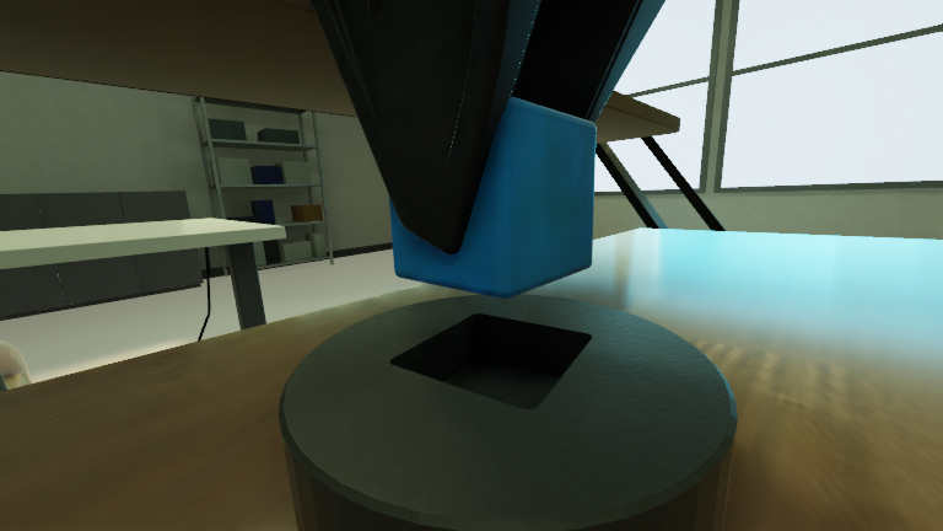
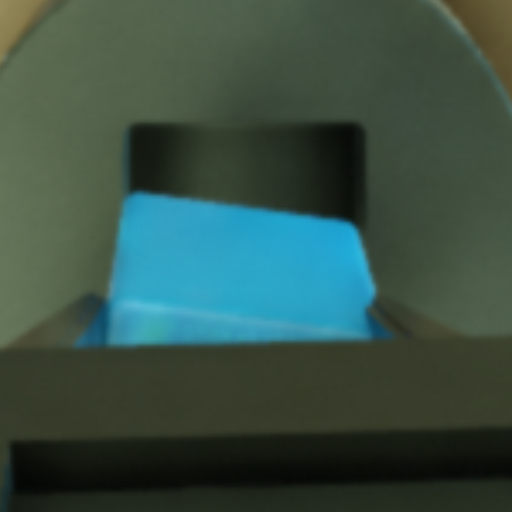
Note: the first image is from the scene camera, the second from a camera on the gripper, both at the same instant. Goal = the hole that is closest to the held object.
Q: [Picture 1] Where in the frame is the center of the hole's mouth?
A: (496,347)

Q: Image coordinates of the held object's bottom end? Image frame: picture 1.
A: (494,273)

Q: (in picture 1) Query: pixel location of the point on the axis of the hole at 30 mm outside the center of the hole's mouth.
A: (492,210)

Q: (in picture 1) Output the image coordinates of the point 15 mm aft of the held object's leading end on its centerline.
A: (493,197)

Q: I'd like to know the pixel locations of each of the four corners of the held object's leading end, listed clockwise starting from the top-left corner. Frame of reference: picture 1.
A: (391,277), (488,256), (594,268), (506,302)

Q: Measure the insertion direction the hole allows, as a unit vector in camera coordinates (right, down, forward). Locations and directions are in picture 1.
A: [0.04, 0.98, 0.20]

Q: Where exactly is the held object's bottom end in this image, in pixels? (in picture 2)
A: (225,318)

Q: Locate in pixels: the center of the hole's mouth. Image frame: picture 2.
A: (244,243)

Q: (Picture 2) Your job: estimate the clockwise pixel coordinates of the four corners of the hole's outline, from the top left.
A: (122,123), (366,121), (367,364), (120,366)

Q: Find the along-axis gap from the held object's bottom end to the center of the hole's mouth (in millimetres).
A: 17.6

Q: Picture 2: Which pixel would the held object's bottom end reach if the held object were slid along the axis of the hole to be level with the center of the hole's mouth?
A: (225,255)

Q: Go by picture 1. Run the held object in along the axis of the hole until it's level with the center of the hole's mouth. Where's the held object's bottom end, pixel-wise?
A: (496,354)

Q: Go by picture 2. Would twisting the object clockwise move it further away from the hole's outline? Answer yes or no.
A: Yes

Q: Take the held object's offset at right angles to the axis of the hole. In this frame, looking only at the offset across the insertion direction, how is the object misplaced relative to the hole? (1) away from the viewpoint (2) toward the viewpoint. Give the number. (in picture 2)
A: 1

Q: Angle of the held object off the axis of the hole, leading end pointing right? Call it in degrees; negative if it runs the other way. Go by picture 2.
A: -1

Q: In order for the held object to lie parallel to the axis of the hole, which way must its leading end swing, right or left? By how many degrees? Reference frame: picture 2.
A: 1 degree right

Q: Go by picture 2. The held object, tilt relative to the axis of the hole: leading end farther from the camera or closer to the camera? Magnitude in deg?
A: 0 degrees

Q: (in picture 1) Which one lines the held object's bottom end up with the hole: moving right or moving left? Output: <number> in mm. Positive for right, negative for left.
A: -0.1
